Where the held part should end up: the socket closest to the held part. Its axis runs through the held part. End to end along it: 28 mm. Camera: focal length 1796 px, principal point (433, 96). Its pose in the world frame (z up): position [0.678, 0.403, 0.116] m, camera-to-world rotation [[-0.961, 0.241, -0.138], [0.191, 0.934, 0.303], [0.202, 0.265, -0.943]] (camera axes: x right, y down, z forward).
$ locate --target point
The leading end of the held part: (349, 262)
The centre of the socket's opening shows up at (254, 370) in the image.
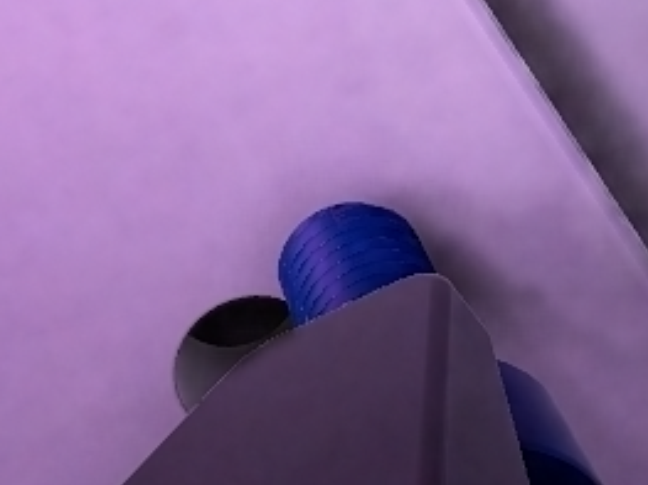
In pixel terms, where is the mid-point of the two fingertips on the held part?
(424, 433)

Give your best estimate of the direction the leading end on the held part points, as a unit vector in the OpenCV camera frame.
[-0.25, -0.38, 0.89]

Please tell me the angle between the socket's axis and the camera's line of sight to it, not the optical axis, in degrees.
24.8 degrees

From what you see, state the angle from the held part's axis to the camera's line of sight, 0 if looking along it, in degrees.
30.2 degrees

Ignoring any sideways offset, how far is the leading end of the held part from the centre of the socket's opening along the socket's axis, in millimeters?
2.3 mm

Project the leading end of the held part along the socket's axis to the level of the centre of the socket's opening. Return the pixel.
(343, 248)

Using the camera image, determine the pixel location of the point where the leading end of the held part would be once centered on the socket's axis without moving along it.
(258, 387)

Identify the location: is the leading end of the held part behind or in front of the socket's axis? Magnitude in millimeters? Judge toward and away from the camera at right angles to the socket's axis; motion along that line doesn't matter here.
in front, 5.3 mm

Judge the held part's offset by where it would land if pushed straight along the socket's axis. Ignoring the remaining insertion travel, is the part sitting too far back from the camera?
No.

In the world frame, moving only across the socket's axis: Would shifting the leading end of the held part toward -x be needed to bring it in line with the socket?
no

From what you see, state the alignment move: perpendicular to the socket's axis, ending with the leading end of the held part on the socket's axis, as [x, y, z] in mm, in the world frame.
[6.6, 6.0, 0.0]

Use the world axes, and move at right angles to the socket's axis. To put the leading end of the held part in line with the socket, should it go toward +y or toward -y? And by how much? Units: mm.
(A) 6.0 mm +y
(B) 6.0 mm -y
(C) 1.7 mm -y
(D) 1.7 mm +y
A

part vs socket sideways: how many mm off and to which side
7.1 mm, right

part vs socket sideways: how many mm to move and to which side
7.1 mm, left

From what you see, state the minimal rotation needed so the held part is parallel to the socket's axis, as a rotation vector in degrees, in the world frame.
[7, 2, 0]

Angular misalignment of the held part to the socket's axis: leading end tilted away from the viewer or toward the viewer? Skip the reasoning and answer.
toward

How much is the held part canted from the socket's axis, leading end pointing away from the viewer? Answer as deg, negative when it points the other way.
-7.5
